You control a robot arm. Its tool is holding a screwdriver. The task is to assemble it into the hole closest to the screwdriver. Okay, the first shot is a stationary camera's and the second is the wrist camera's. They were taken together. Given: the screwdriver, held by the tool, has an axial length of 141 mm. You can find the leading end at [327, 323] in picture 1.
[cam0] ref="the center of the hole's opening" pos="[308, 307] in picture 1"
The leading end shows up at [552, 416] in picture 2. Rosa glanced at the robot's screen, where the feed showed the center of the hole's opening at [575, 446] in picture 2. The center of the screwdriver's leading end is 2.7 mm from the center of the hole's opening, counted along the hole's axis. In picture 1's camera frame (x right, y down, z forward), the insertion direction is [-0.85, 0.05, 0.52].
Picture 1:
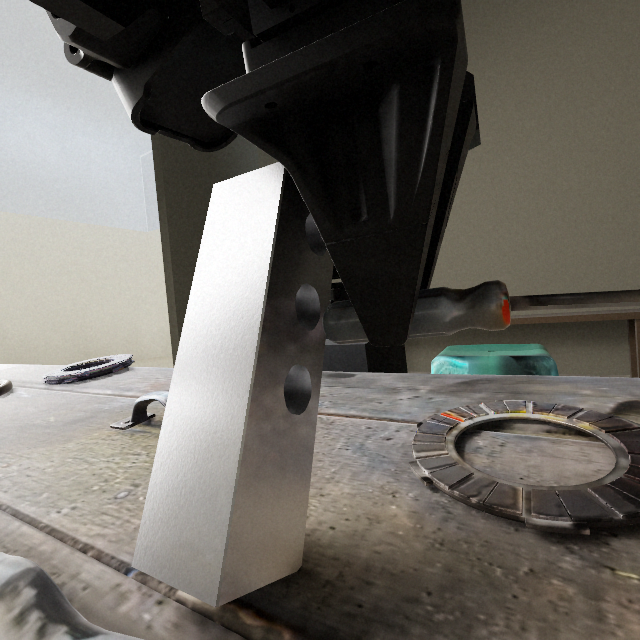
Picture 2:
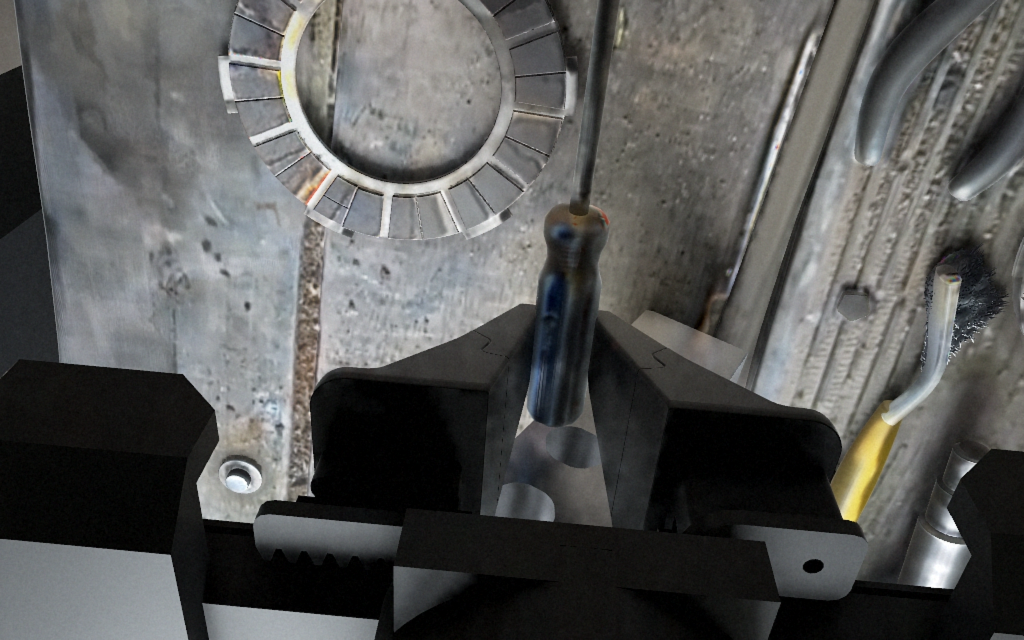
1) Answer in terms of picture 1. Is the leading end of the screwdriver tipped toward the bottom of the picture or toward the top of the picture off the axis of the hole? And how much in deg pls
1.0° down
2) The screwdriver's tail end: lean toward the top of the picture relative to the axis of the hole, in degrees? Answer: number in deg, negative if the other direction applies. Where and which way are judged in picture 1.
1.0
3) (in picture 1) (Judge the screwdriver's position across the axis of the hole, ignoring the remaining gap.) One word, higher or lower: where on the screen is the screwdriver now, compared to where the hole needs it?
lower
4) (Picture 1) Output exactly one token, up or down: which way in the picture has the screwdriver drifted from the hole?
down
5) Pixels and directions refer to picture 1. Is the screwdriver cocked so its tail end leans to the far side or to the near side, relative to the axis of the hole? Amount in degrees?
5.7° to the far side
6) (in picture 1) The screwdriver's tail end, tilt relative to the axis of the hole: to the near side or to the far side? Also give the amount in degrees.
5.7° to the far side
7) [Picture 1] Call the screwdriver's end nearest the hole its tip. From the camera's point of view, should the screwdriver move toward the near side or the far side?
Toward the near side.
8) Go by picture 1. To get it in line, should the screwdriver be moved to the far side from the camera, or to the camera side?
To the camera side, 7.2 mm.
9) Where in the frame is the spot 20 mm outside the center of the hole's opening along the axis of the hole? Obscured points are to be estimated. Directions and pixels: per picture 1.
[362, 302]
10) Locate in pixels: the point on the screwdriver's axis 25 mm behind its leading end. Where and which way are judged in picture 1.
[397, 317]
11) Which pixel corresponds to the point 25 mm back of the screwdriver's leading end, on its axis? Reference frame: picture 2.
[563, 333]
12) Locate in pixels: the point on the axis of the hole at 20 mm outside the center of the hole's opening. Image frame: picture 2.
[593, 382]
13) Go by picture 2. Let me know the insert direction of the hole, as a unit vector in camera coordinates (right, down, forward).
[-0.18, 0.84, 0.51]
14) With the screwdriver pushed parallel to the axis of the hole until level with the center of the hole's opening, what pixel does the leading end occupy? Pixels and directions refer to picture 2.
[550, 424]
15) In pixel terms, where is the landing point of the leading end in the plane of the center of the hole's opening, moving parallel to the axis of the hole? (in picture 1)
[320, 323]
